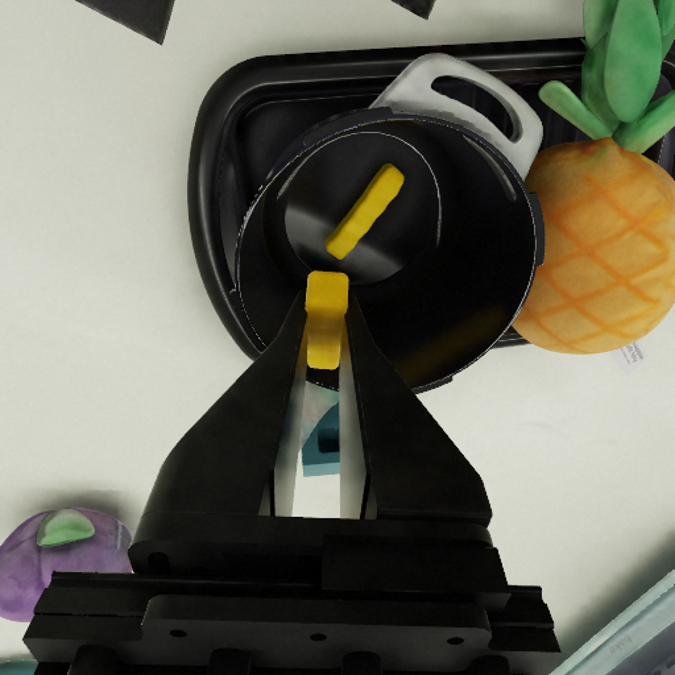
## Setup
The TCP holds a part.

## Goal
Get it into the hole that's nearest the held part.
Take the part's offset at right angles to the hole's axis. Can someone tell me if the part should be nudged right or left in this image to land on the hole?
It should be nudged right.

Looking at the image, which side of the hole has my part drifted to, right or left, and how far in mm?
Left, 7 mm

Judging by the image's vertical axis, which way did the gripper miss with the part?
Up

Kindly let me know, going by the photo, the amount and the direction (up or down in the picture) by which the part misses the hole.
Up, 8 mm

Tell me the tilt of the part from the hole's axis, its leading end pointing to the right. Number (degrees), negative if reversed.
0

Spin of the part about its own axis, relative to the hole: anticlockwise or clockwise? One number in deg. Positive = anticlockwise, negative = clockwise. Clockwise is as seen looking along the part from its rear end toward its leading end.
-8

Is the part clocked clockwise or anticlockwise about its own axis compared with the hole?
clockwise
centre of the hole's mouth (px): (329, 440)
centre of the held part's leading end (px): (323, 356)
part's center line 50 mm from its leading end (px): (326, 292)
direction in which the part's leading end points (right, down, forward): [-0.05, 0.40, 0.92]
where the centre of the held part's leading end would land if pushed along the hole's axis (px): (318, 426)
